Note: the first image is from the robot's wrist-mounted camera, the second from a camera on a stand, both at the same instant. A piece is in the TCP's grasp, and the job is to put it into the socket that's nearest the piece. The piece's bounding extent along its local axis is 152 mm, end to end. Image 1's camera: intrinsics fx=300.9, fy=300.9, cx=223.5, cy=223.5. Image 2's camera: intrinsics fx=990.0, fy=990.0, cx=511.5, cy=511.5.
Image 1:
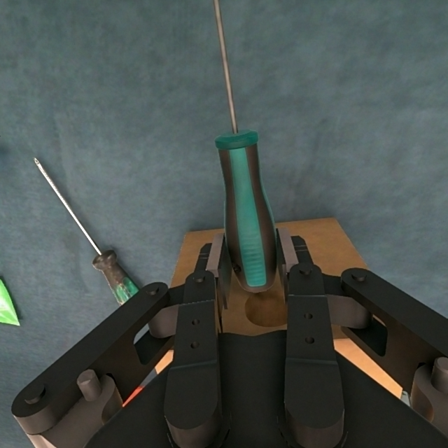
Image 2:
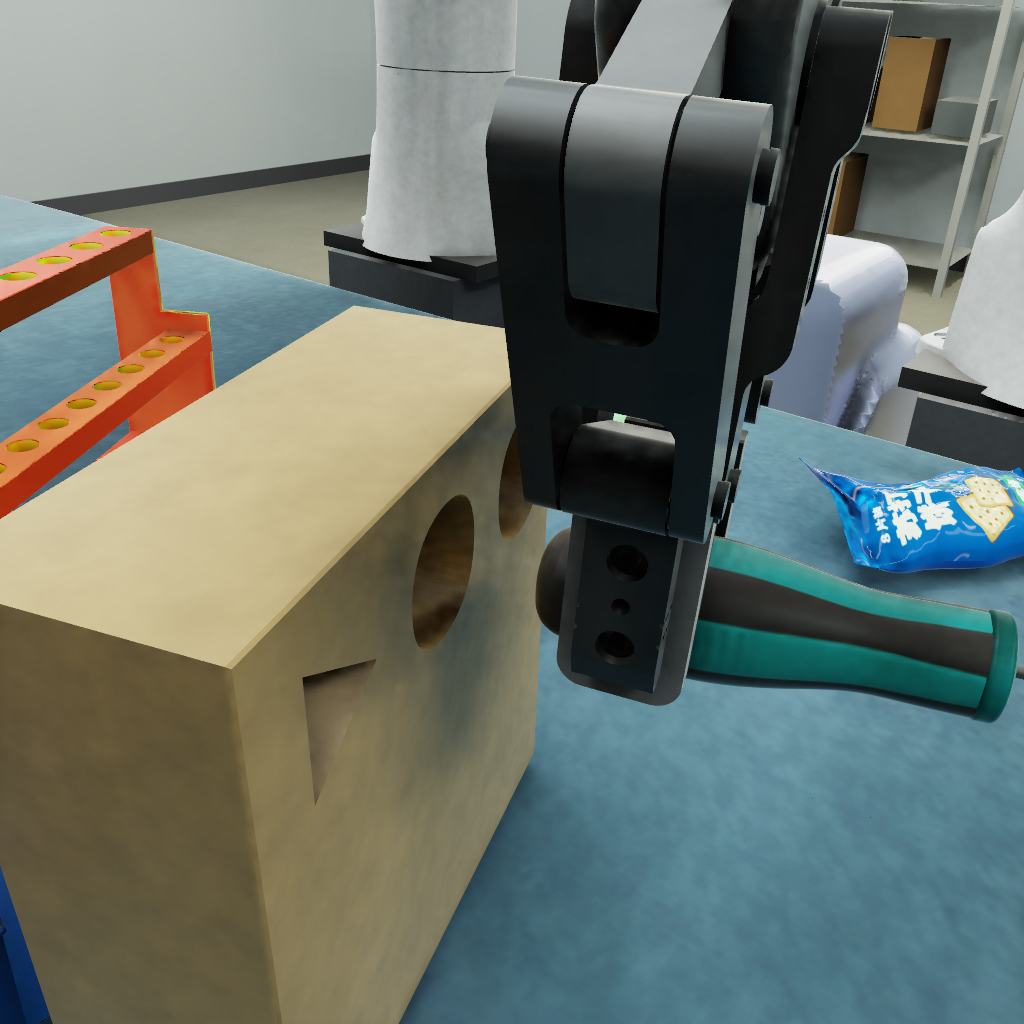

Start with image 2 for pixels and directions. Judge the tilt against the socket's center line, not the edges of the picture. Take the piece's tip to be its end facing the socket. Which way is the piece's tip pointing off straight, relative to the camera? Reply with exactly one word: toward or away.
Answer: toward
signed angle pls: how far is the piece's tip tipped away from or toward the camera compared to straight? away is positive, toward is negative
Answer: -2°
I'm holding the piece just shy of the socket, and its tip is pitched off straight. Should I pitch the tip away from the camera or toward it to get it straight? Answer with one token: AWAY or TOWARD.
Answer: AWAY
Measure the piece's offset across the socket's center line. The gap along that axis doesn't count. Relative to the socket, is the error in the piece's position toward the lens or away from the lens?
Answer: Away from the lens
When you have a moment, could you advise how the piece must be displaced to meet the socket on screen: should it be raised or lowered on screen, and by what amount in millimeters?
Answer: Lowered, 3.7 mm
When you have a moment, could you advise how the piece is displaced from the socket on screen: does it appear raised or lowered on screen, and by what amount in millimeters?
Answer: Raised, 3.7 mm
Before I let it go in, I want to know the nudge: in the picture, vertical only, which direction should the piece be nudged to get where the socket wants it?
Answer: Down
